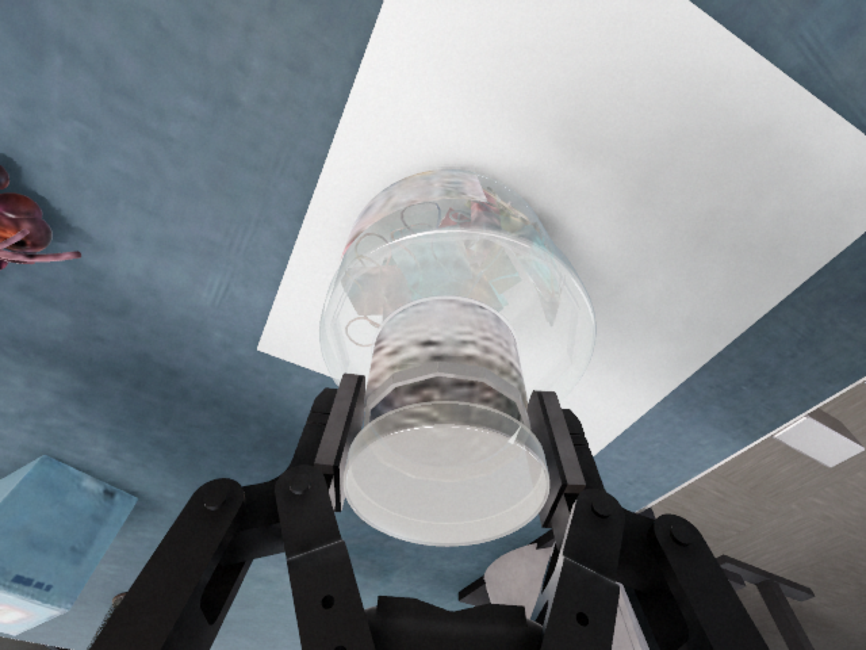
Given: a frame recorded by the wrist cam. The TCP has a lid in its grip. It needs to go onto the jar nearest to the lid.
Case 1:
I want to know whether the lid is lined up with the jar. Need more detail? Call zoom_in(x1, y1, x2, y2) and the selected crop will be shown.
zoom_in(300, 260, 590, 550)
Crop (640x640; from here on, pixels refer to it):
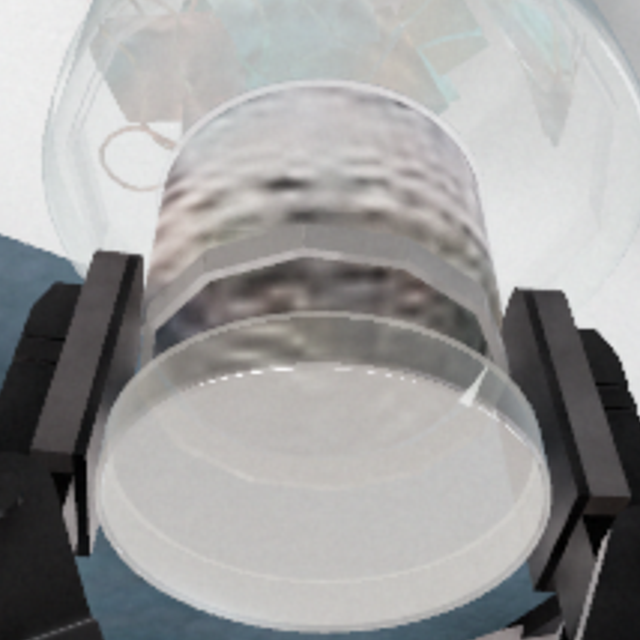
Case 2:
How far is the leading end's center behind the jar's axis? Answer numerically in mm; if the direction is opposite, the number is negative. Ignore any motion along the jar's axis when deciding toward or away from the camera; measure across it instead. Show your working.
Leading end at [321, 464], jar at [321, 383]
Gap along the axis ≈ 10.2 mm
Pushed straight on, it lands at [321, 403]
Its miss has a component of 19.5 px away from the viewer
Scale that way ≈ 4.52 px/mm
Offset = 19.5 / 4.52 = 4.3 mm
Answer: 4.3
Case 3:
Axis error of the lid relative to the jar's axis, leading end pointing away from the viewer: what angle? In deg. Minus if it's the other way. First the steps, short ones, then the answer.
If it were straight, the lid would be seen about 55° from end-on
It's seen about 54° from end-on
Its tail end leans 55 - 54 = 1° toward the viewer, so its leading end points away from the viewer
Answer: 1
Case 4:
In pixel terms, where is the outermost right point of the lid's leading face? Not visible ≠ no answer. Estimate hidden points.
[540, 466]
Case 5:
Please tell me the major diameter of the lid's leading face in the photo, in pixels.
438
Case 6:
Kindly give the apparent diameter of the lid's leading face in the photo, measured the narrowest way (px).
271
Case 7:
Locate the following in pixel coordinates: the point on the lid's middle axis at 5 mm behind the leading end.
[321, 497]
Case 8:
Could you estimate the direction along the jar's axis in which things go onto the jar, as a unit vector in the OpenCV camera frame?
[0.02, -0.61, 0.79]
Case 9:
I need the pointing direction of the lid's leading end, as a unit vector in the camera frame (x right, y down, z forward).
[0.02, -0.59, 0.81]
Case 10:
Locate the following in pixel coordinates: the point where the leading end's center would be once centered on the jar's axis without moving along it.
[321, 445]
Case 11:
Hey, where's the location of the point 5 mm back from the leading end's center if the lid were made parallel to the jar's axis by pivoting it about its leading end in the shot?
[321, 497]
